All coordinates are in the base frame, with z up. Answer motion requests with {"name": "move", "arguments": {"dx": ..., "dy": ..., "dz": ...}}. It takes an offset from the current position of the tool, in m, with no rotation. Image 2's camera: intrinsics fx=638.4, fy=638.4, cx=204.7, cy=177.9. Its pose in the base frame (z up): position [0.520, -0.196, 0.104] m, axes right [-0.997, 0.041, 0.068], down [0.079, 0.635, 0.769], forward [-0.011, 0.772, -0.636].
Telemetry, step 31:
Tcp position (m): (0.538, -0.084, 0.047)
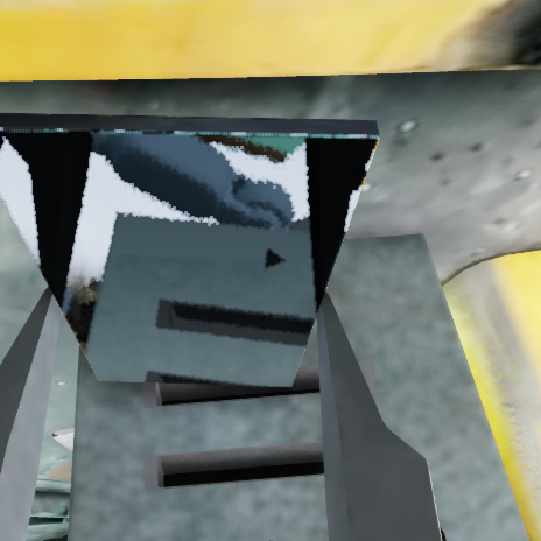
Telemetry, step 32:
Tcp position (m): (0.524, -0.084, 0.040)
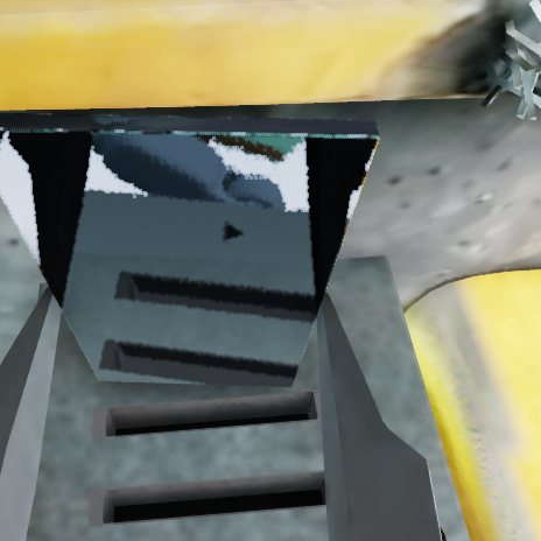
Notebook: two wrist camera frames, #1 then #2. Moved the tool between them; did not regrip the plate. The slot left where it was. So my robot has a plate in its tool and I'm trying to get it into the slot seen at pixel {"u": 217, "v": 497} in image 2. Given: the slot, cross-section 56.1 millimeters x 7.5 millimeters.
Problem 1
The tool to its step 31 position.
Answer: {"name": "move", "arguments": {"dx": 0.014, "dy": 0.000, "dz": 0.007}}
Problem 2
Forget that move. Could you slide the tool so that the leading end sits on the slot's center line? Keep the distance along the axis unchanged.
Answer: {"name": "move", "arguments": {"dx": -0.003, "dy": 0.000, "dz": 0.028}}
